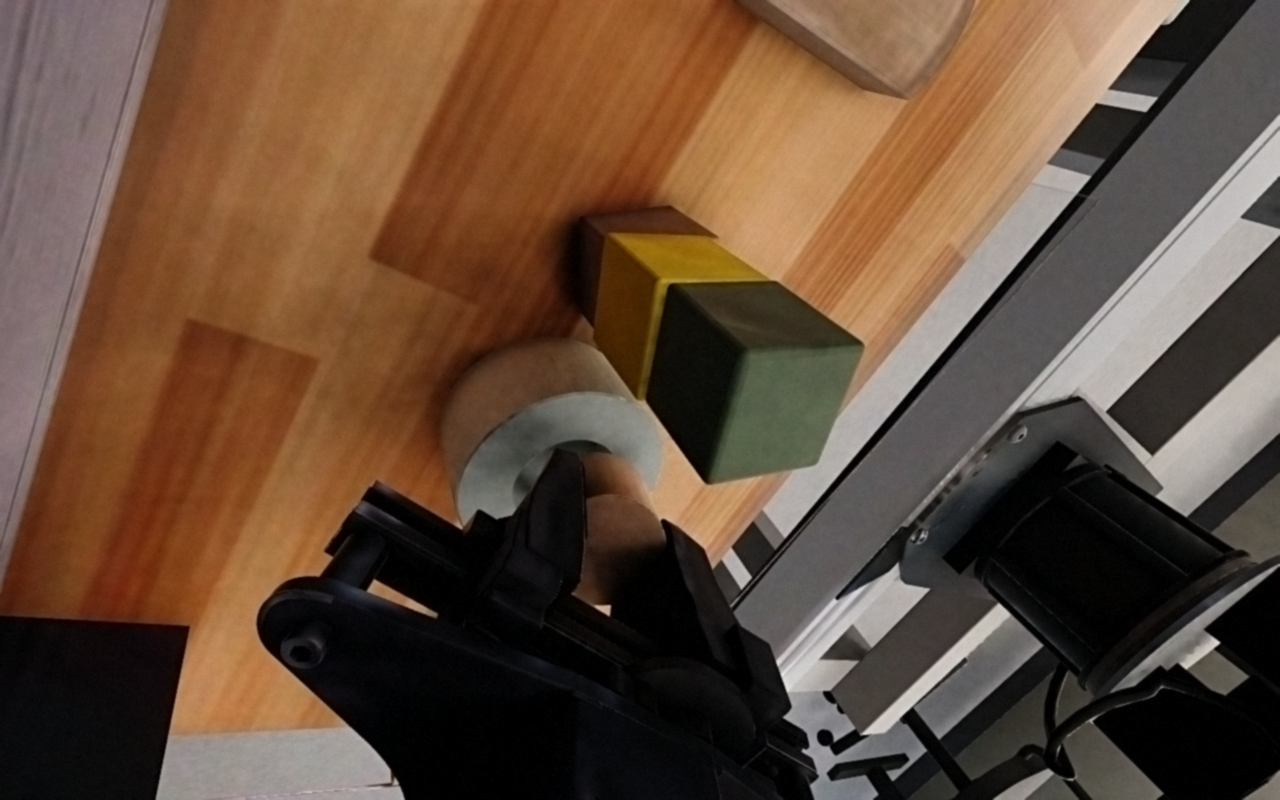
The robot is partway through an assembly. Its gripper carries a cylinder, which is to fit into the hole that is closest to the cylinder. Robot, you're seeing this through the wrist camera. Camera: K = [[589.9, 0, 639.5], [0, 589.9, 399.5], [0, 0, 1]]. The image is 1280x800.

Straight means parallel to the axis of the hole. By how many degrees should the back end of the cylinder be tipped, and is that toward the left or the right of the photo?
8°, toward the right.

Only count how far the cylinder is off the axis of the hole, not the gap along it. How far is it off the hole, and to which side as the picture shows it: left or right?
5 mm to the right

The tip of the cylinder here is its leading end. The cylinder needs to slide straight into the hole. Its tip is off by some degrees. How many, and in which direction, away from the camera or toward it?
24 degrees, away from the camera.

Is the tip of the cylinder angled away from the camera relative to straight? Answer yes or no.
yes
